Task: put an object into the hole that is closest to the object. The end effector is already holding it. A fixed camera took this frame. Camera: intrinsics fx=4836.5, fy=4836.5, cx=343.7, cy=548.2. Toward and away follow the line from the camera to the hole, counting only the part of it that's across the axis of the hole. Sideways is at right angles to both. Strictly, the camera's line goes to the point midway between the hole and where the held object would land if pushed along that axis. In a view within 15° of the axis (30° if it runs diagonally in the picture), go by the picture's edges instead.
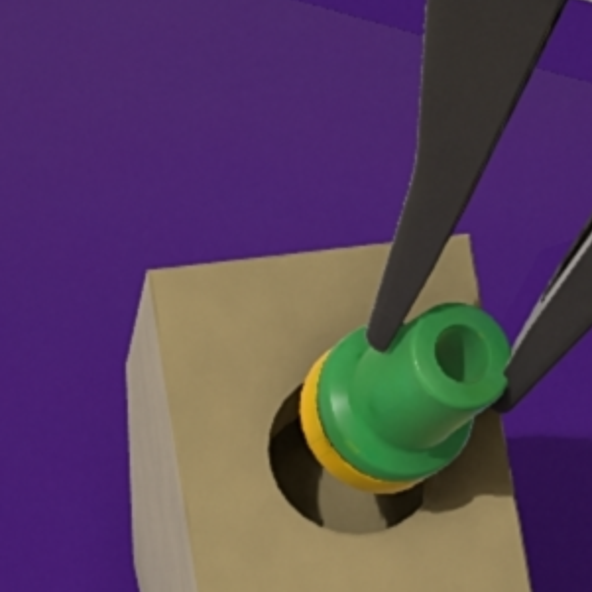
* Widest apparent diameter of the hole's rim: 173 px
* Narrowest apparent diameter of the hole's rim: 163 px

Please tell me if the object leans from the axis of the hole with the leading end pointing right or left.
Left

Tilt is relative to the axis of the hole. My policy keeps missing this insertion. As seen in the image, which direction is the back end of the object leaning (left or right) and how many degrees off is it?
Right, 15 degrees

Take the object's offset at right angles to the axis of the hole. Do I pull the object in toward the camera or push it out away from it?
Pull it in toward the camera, 4.0 mm.

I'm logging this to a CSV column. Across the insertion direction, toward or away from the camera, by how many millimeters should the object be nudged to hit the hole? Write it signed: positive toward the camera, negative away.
4.0
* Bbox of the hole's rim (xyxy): [268, 368, 440, 534]
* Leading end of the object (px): (372,417)
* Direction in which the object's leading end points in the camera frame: [-0.39, 0.25, 0.89]
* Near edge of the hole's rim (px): (324,528)
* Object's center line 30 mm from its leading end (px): (459,356)
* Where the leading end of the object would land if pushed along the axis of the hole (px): (368,427)
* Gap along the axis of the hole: 4.6 mm
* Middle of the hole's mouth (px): (354,450)
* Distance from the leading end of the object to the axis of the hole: 4.0 mm
